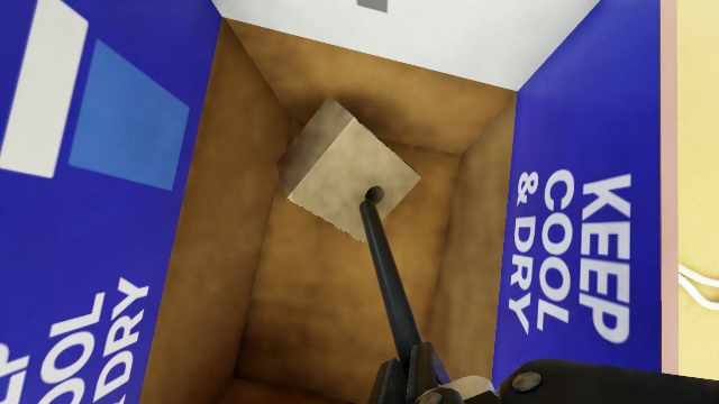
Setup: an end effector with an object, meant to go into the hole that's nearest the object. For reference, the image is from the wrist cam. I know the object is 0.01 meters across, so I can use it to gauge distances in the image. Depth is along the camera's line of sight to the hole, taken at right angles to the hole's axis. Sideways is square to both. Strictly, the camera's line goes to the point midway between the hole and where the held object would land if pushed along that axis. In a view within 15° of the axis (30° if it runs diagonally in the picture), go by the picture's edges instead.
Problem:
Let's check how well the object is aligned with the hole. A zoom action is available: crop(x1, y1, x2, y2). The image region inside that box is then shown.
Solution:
crop(320, 140, 440, 260)
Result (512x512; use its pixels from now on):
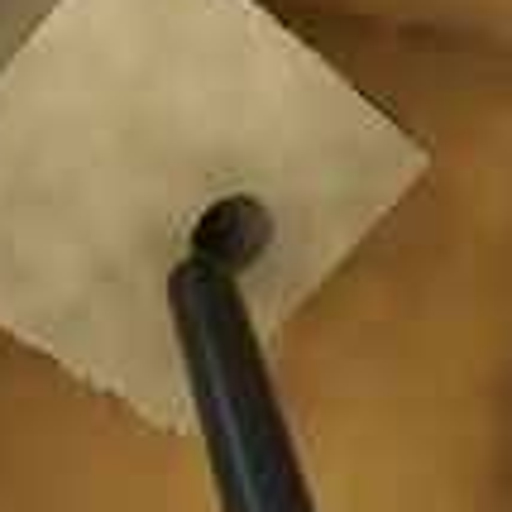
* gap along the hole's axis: 7.8 mm
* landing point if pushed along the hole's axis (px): (178, 248)
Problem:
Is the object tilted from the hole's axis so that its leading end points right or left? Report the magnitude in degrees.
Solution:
11 deg right
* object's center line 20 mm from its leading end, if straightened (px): (255, 356)
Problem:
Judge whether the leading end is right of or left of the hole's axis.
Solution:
left
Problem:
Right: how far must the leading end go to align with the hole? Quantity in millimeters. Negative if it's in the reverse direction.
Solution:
7.1
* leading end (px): (198, 276)
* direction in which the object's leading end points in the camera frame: [-0.16, -0.57, 0.81]
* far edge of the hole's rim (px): (253, 264)
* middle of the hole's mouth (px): (232, 235)
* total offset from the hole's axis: 8.1 mm
